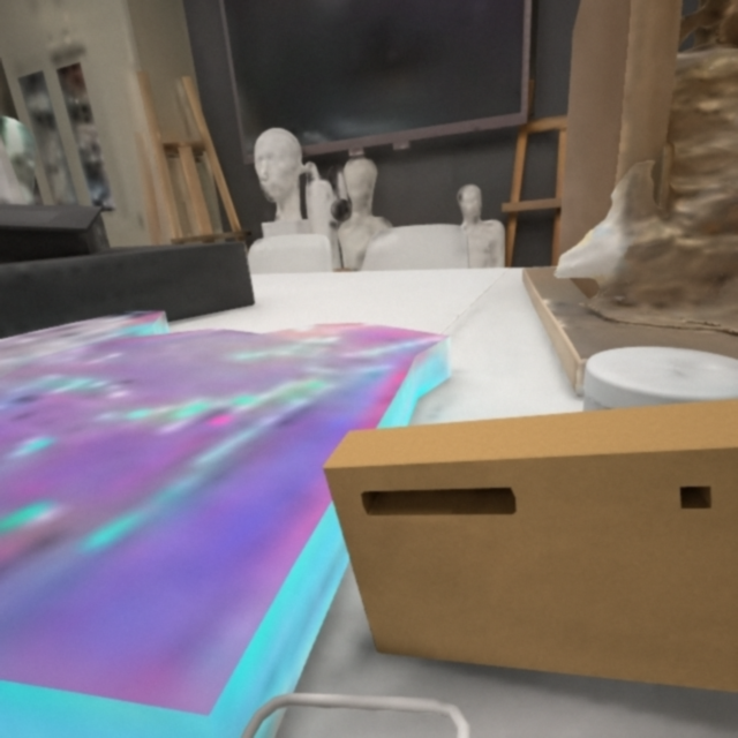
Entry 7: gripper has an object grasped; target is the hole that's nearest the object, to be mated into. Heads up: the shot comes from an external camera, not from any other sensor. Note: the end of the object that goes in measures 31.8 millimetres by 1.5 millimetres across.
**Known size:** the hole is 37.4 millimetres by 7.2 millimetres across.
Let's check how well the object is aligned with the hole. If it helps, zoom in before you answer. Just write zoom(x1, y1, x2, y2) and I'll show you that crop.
zoom(200, 318, 620, 738)
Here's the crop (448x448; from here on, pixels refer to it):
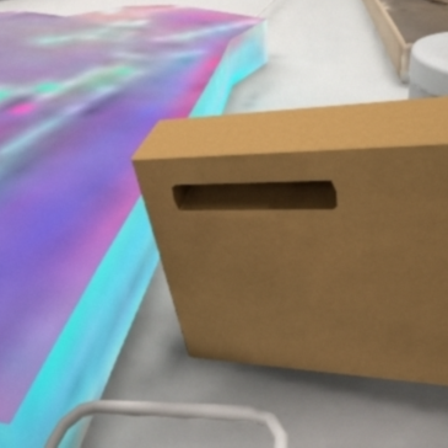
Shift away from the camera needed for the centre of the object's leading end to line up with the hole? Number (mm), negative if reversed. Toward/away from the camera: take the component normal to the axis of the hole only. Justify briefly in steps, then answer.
Leading end at x=170, y=403, hole at x=250, y=196
Gap along the axis ≈ 51.0 mm
Pushed straight in, it lands at x=243, y=174
Its miss has a component of 18.3 px closer to the camera
Scale that way ≈ 3.7 px/mm
Offset = 18.3 / 3.7 = 4.9 mm
Answer: +4.9
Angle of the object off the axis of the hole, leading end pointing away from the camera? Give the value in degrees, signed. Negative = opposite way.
+1
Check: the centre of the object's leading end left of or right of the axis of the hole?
Left
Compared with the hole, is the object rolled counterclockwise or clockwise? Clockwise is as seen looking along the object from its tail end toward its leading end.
Counterclockwise
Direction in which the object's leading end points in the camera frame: [0.33, -0.30, 0.90]
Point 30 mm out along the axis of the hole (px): x=220, y=304
